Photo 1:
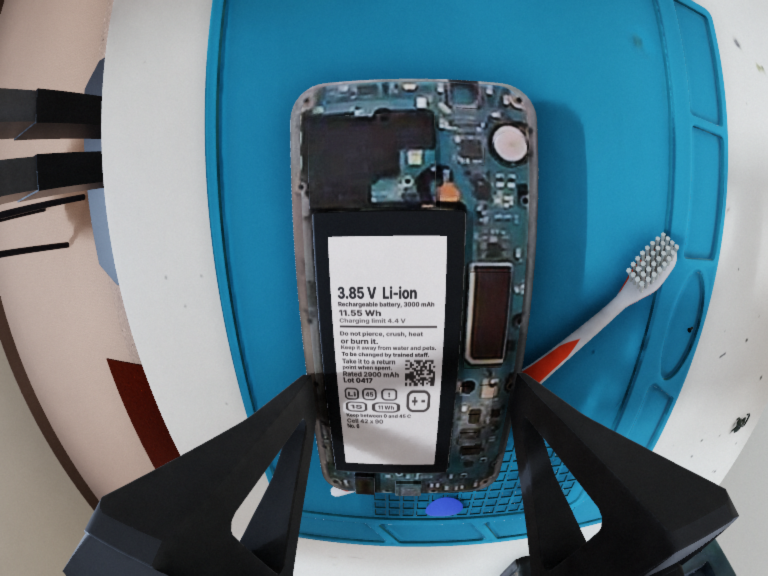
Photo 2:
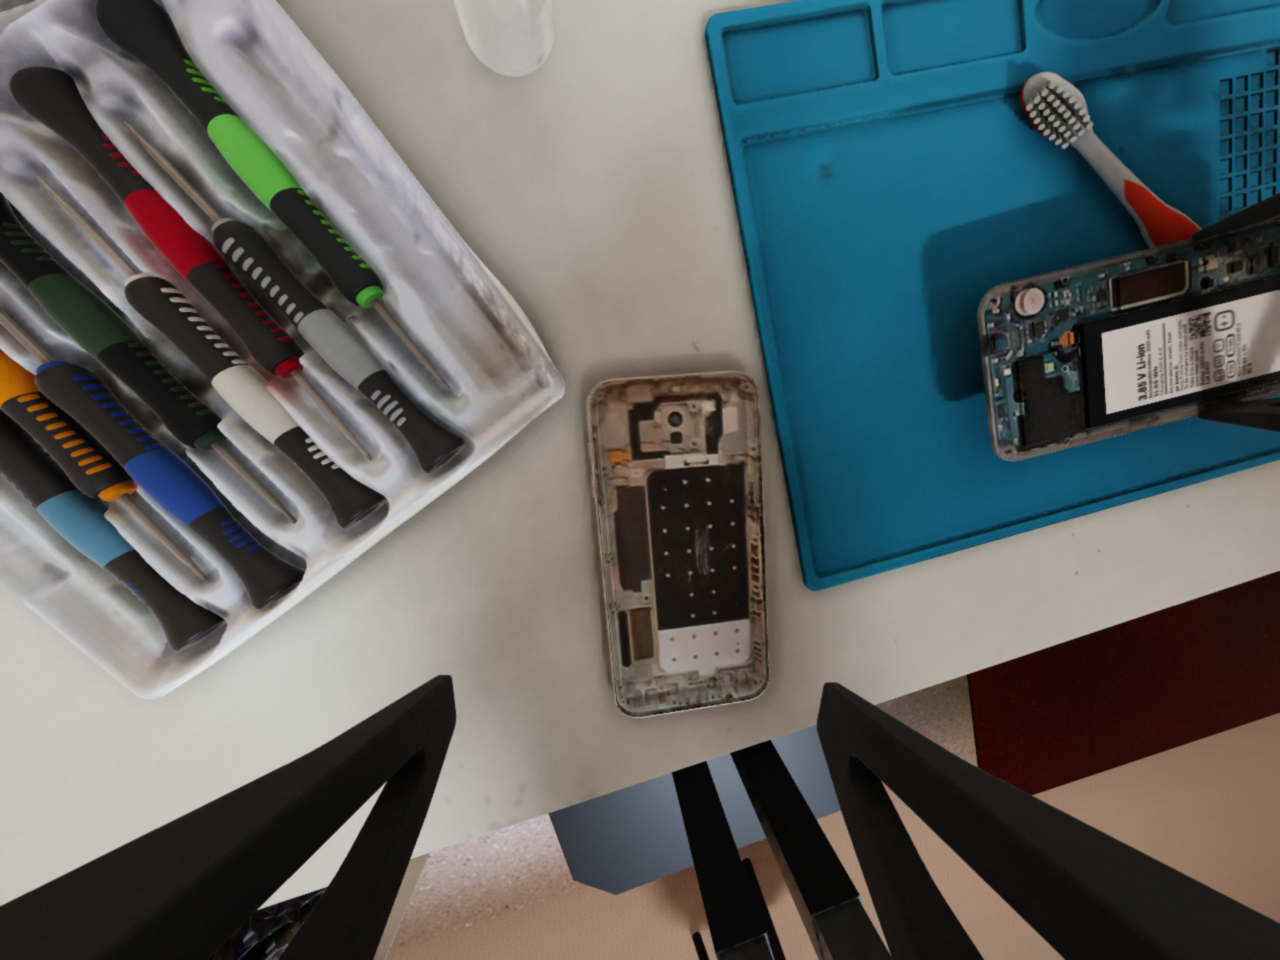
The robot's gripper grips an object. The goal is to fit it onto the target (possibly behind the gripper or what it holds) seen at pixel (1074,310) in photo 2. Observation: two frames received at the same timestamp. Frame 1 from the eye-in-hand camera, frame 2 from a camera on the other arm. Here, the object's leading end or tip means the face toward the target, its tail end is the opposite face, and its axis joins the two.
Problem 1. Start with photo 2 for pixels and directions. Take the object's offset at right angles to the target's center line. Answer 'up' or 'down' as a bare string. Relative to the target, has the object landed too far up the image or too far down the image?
down
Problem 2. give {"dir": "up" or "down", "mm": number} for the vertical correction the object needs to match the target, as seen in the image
{"dir": "up", "mm": 18.0}
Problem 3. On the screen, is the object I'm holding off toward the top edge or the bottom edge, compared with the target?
bottom
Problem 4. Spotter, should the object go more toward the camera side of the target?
Yes
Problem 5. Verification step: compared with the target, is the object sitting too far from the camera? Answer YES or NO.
YES
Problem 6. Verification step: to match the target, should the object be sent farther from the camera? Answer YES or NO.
NO
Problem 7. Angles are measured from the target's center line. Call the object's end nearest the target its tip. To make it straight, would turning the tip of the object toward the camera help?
Yes
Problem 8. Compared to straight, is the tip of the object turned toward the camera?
No
